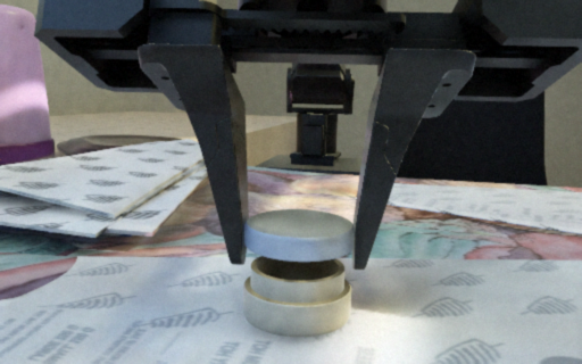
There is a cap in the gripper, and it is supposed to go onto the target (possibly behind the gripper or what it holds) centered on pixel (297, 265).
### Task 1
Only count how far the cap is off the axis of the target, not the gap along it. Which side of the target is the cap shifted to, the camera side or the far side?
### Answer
The far side, 3 mm.
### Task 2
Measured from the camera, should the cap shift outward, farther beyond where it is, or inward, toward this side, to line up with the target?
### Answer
Inward
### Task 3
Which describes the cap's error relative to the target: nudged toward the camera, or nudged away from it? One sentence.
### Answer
It's nudged away from the camera.
